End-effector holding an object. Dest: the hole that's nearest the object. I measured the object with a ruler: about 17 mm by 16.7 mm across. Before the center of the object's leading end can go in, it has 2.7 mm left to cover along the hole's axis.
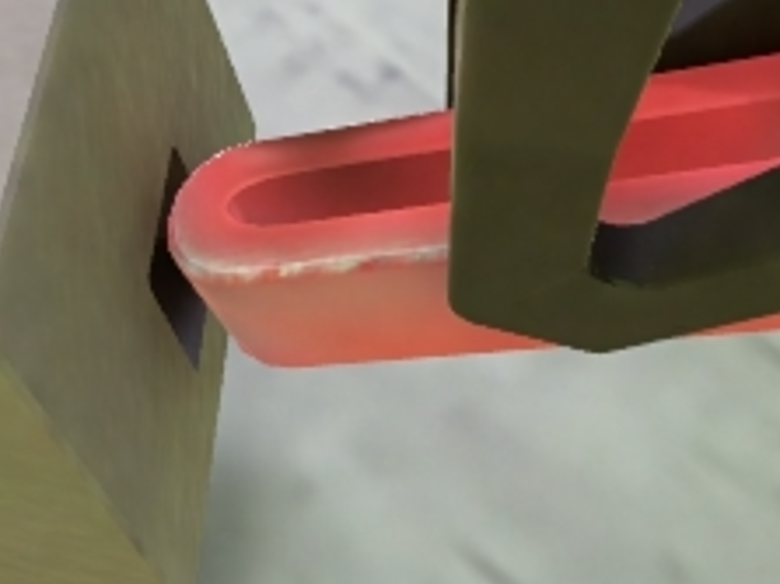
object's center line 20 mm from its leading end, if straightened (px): (394, 254)

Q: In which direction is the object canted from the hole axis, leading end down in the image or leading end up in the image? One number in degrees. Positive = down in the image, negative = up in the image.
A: +5

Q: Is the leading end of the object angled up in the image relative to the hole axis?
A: no
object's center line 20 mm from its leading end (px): (388, 237)
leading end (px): (197, 261)
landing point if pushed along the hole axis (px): (172, 262)

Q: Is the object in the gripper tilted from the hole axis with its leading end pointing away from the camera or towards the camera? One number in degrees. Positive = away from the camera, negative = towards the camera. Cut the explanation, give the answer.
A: +5

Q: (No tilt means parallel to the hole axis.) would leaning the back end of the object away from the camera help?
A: yes
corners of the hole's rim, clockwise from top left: (173, 141), (217, 236), (197, 374), (146, 283)

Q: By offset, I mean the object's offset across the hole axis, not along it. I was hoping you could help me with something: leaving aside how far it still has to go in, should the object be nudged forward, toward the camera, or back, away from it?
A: back

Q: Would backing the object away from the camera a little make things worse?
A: No

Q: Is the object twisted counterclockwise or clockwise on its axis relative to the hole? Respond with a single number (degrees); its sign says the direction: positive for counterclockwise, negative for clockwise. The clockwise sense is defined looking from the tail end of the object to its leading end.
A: +1
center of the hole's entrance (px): (185, 258)

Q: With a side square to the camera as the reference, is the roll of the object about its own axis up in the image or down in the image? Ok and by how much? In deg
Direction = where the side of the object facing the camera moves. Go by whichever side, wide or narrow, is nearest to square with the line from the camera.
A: up, 35 degrees
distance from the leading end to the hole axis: 4.3 mm
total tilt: 7 degrees
